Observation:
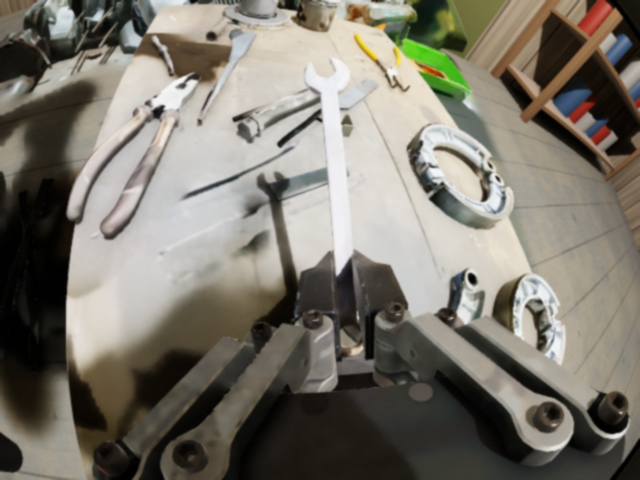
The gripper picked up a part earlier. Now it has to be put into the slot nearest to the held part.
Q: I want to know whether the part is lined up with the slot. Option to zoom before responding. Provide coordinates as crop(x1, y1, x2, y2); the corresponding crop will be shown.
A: crop(260, 230, 450, 420)
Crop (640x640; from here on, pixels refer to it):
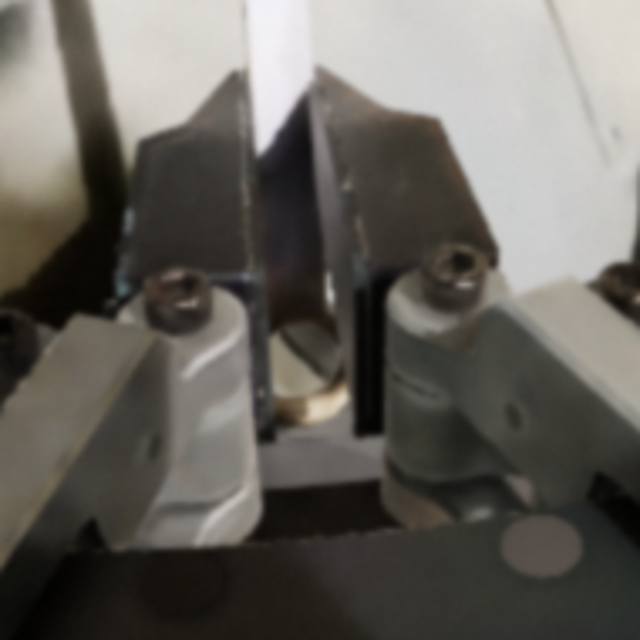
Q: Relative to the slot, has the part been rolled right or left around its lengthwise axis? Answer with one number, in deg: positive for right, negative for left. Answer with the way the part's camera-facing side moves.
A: 3
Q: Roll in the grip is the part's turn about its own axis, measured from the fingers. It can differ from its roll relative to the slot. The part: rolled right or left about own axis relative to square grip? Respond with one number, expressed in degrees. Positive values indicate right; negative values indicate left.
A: 4
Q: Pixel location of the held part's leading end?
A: [298, 420]
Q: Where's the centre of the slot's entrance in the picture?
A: [298, 427]
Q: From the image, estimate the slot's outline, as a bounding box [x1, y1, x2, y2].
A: [221, 409, 379, 444]
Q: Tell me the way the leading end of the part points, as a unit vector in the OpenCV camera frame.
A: [0.06, 1.00, -0.07]
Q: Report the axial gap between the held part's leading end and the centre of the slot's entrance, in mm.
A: 0
